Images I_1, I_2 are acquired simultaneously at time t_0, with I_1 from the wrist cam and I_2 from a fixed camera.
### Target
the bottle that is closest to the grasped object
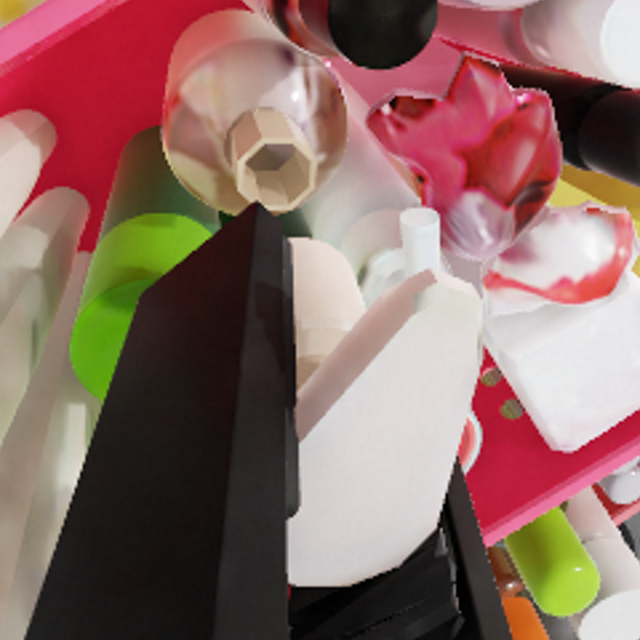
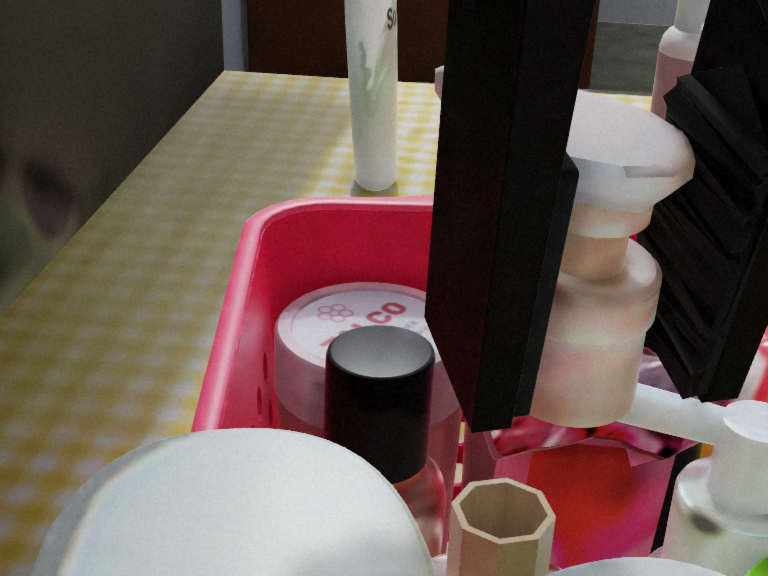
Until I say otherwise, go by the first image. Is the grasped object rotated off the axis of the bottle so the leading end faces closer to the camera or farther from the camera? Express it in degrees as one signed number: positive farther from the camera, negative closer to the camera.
-3
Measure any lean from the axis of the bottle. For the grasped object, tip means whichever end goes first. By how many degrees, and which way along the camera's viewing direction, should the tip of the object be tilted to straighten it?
3° away from the camera
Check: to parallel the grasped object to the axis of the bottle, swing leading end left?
yes
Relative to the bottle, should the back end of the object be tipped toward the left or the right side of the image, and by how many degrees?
Toward the right side, 4 degrees
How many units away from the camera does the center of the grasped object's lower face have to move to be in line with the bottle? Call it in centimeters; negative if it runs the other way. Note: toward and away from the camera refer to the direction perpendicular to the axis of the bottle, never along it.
-0.92
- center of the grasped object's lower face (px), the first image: (294, 290)
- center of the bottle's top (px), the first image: (277, 174)
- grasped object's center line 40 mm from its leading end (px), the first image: (326, 480)
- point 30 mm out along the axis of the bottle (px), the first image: (299, 235)
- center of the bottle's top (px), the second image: (502, 508)
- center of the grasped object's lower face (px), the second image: (566, 383)
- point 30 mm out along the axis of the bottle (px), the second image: (516, 377)
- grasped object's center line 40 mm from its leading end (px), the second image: (606, 178)
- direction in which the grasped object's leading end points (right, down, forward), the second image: [-0.06, 0.84, 0.54]
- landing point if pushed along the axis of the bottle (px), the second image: (547, 531)
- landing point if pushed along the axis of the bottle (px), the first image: (271, 212)
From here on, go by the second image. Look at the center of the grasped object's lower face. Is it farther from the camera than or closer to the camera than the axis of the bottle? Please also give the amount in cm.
closer, 0.47 cm
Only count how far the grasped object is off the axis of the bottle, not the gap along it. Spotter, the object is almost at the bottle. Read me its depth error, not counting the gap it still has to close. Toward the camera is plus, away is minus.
+4.7 mm
